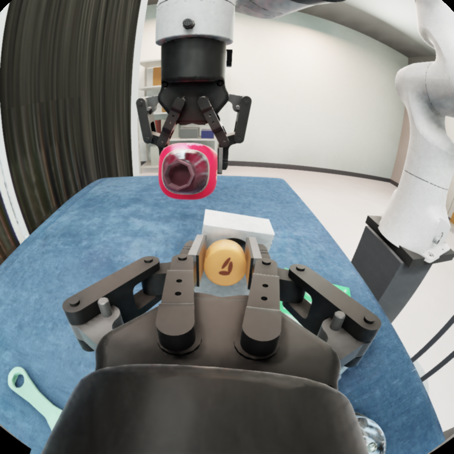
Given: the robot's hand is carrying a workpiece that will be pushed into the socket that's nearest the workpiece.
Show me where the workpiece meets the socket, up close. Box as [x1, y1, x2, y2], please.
[180, 190, 290, 300]
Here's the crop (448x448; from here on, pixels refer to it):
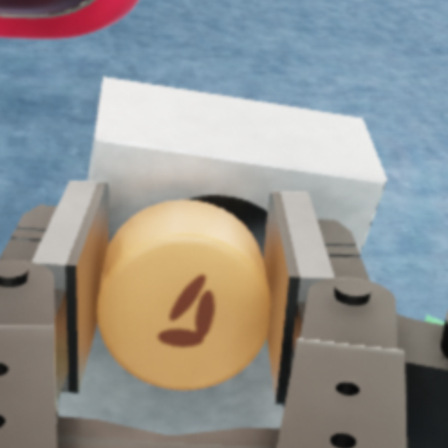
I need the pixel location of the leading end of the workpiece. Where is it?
[183, 276]
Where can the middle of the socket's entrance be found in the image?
[211, 263]
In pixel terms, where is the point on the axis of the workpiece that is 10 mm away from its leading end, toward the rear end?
[184, 298]
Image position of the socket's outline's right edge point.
[292, 258]
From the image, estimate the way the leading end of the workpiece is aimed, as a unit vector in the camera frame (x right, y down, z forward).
[-0.02, -0.26, 0.97]
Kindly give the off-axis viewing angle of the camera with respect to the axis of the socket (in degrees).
38
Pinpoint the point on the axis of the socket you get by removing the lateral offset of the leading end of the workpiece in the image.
[213, 283]
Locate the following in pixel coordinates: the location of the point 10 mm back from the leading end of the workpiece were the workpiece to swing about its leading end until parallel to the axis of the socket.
[184, 311]
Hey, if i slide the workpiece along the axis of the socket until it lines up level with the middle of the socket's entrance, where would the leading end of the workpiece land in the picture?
[182, 255]
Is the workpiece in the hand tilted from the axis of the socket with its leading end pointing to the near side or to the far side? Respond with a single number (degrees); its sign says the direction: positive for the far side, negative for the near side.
16
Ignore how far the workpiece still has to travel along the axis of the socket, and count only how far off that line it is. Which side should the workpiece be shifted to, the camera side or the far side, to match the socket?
The far side, 2 mm.
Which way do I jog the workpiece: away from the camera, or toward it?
away
